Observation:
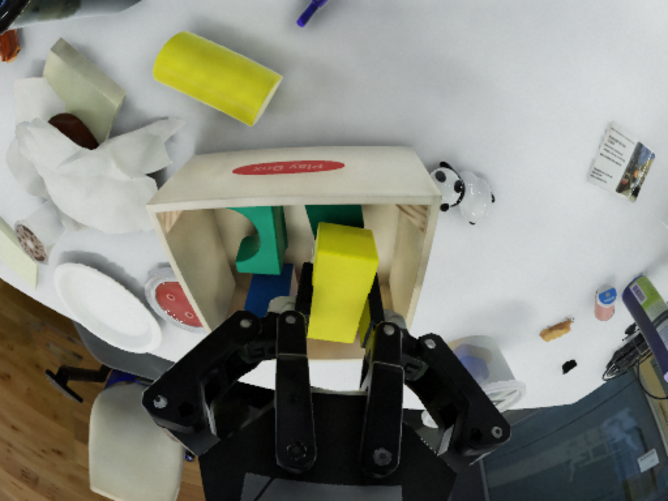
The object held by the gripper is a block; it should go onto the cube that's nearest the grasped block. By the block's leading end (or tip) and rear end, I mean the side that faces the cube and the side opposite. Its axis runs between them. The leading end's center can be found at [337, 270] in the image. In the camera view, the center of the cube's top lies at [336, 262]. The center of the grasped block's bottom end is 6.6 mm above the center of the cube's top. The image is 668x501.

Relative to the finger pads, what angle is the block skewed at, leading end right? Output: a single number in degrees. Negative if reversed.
0

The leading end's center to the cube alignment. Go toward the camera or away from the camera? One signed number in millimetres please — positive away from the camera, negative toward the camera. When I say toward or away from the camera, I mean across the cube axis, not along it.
-0.3

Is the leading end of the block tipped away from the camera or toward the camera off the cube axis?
Away

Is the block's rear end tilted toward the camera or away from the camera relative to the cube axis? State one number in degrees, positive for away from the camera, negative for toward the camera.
-7

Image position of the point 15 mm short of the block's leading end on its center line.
[336, 286]

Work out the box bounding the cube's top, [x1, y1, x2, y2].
[308, 238, 367, 282]

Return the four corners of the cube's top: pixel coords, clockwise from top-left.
[313, 238], [367, 245], [357, 282], [308, 277]

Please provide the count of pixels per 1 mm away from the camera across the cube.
1.2

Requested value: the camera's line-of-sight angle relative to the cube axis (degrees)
42°

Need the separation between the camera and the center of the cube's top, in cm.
17.6 cm

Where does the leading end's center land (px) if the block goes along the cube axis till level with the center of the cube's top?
[336, 262]
